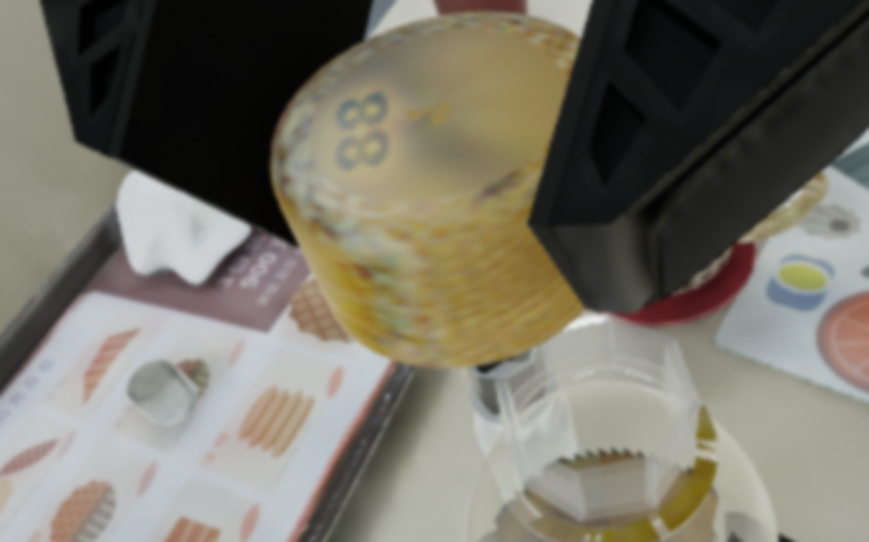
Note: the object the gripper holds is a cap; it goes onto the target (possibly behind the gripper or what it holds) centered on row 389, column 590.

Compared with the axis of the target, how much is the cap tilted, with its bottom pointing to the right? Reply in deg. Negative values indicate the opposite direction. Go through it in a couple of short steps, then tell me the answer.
Bottom at (463, 248)
10 mm back along its center line: (447, 172)
If it were straight, that would be at (438, 171)
The difference has a component of 8.3 px to the right
At about 10.89 px/mm, that's 8.3 / 10.89 = 0.8 mm
Its back end leans asin(0.8 / 10) = 5° that way, so its bottom points to the left
Answer: -5
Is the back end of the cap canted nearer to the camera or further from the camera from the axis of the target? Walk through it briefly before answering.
If it were straight, the cap would be seen about 47° from end-on
It's seen about 44° from end-on
Its back end leans 47 - 44 = 3° nearer to the camera, so its bottom points further from the camera
Answer: Nearer
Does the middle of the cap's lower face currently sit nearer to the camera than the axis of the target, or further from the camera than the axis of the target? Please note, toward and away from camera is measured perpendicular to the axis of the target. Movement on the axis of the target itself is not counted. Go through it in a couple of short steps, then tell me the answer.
Bottom at (463, 248), target at (590, 389)
Gap along the axis ≈ 23.7 mm
Pushed straight on, it lands at (502, 372)
Its miss has a component of 36.1 px further from the camera
Scale that way ≈ 6.35 px/mm
Offset = 36.1 / 6.35 = 5.7 mm
Answer: Further
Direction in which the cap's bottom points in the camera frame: [0.20, 0.50, 0.84]
